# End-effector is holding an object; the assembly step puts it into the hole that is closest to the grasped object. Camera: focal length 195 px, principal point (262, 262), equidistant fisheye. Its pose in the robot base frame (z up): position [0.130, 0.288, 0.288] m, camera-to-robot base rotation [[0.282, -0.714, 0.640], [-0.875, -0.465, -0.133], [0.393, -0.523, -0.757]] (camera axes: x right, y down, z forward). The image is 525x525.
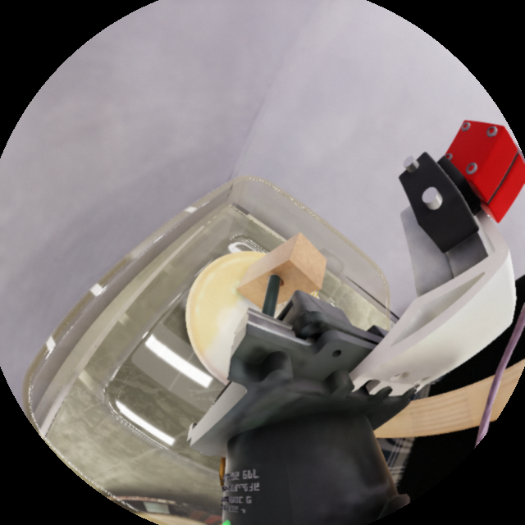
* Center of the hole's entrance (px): (275, 280)
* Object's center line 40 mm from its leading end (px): (269, 309)
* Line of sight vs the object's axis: 48°
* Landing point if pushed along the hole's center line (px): (276, 274)
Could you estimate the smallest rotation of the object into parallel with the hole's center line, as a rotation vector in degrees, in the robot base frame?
[0, -6, -8]
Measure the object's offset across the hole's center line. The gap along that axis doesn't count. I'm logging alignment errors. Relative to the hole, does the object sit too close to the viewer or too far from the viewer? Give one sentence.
It sits too close to the viewer.
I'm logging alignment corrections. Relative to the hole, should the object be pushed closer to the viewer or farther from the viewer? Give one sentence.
It should be pushed farther from the viewer.
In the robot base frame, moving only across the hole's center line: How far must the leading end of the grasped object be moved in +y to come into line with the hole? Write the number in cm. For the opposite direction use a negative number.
-0.43
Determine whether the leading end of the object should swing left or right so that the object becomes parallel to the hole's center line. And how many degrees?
Right, 9°
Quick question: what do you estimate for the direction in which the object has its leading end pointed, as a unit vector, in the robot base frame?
[0.99, 0.06, -0.10]
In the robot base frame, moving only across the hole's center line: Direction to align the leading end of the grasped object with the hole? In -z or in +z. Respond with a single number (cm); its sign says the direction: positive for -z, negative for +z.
0.91
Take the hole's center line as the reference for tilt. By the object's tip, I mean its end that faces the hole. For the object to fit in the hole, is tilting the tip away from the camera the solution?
No
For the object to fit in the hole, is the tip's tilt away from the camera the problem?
Yes
